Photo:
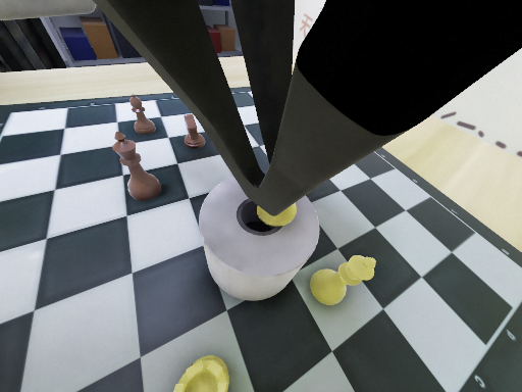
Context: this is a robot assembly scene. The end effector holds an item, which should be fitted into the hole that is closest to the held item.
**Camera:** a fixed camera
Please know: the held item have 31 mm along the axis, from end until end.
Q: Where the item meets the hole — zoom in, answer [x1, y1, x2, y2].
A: [210, 160, 320, 270]
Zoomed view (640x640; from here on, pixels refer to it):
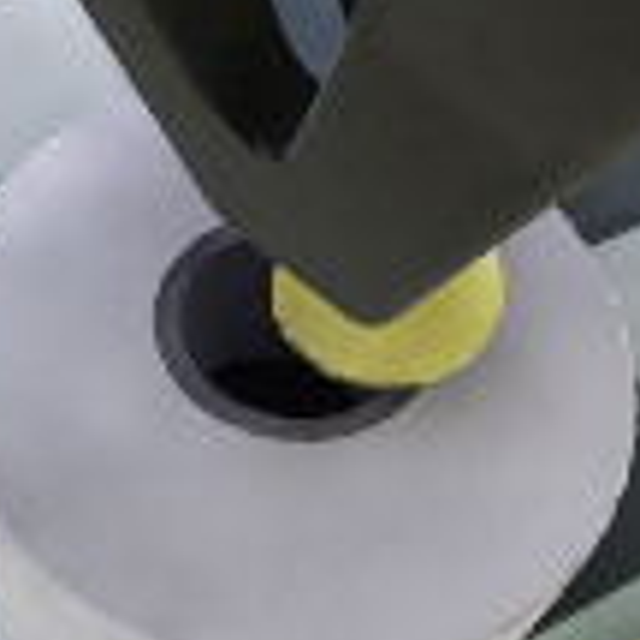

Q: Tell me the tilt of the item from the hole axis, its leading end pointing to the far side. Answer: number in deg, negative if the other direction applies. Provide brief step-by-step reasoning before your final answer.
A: Leading end at (384,295)
10 mm back along its center line: (399,217)
If it were straight, that would be at (412,210)
The difference has a component of 9.8 px to the near side
At about 11.18 px/mm, that's 9.8 / 11.18 = 0.9 mm
Its top leans asin(0.9 / 10) = 5° that way, so its leading end points to the far side
So: +5

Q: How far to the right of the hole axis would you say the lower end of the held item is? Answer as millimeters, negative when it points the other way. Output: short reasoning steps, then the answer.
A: Leading end at (384,295), hole at (297,318)
Gap along the axis ≈ 1.5 mm
Pushed straight in, it lands at (381,307)
Its miss has a component of 77.4 px right
Scale that way ≈ 13.36 px/mm
Offset = 77.4 / 13.36 = 5.8 mm
So: +5.8

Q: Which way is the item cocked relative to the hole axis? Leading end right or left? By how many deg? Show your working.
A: Leading end at (384,295)
10 mm back along its center line: (399,217)
If it were straight, that would be at (412,210)
The difference has a component of 11.6 px left
At about 14.85 px/mm, that's 11.6 / 14.85 = 0.8 mm
Its top leans asin(0.8 / 10) = 5° that way, so its leading end points right
So: 5 deg right

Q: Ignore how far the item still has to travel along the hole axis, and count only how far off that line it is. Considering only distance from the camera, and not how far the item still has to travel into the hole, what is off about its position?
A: It is too far from the camera

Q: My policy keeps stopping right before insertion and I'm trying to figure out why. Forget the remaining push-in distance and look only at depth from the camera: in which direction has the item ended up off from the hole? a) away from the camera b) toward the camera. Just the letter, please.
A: a

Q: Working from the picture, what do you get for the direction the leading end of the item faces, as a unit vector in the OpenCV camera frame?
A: [-0.03, 0.59, 0.81]

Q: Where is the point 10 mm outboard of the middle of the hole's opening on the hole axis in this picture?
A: (317,234)
